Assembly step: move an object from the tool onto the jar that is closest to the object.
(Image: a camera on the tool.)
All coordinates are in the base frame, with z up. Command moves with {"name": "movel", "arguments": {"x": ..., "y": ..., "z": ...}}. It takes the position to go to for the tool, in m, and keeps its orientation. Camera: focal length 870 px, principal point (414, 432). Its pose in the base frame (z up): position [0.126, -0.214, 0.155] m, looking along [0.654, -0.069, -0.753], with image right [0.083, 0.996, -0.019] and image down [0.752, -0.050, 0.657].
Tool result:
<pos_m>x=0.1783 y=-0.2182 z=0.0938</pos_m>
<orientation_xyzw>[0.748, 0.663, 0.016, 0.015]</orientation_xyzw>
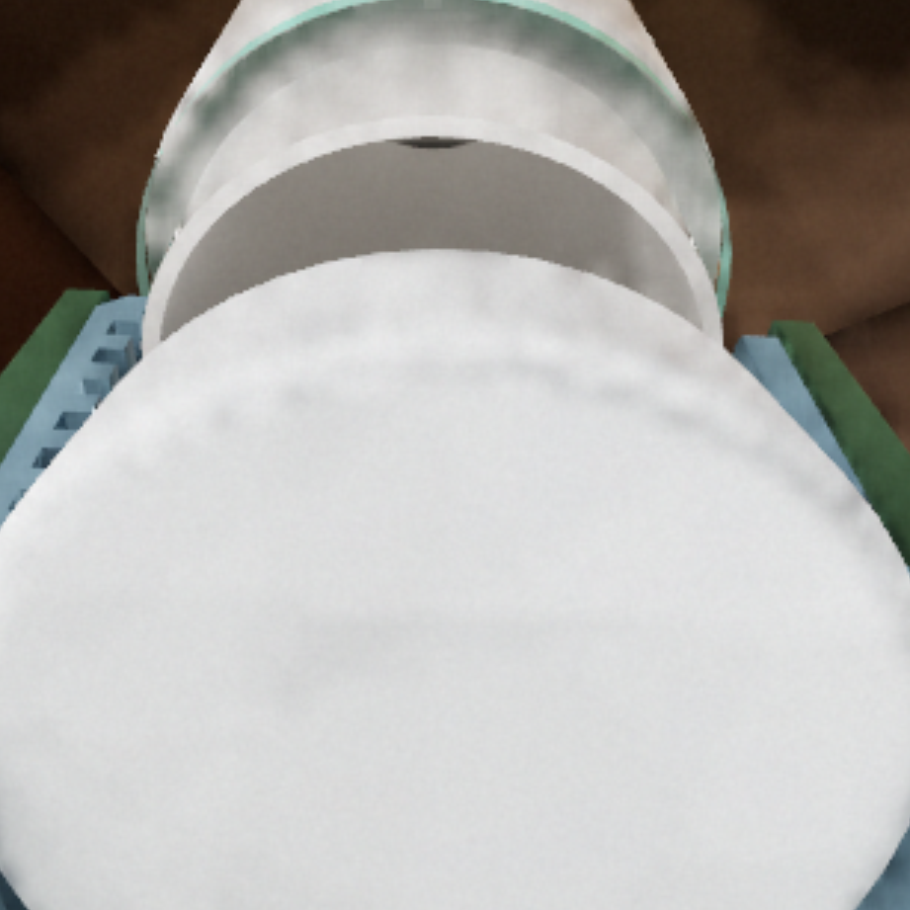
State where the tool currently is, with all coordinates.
x=0.1783 y=-0.2182 z=0.0938
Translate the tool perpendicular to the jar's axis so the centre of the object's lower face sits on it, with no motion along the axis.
{"name": "movel", "arguments": {"x": 0.1717, "y": -0.2182, "z": 0.0938}}
